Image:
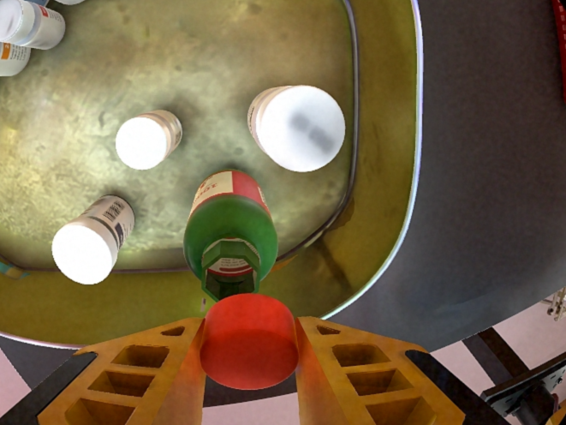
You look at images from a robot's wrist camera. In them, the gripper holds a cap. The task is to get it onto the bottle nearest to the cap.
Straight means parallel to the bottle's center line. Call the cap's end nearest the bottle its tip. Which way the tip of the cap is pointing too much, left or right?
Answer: It points too much to the right.
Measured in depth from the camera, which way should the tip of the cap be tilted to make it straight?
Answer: Away from the camera
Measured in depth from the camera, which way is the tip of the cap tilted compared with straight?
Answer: Toward the camera
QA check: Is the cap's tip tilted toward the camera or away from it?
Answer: The tip is tilted 4.9° toward the camera.
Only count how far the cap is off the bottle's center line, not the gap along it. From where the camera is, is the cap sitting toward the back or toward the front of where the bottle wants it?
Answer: back
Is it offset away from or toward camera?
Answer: Away
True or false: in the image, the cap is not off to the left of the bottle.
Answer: True
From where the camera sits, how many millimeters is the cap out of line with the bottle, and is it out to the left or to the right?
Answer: 5.2 mm, to the right
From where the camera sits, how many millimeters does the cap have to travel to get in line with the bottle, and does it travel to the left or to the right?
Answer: 5.2 mm, to the left
